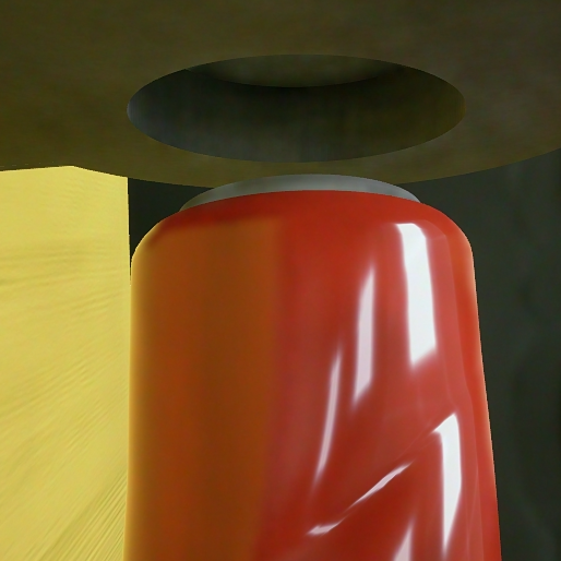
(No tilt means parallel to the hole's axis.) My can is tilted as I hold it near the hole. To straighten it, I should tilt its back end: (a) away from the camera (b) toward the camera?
a
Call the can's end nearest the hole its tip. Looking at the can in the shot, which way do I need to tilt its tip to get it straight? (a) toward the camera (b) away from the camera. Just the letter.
a
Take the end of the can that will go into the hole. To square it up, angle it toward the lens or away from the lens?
Toward the lens
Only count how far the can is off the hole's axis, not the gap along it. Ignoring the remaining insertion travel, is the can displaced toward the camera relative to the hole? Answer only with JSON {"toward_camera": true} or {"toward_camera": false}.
{"toward_camera": true}
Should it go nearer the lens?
No
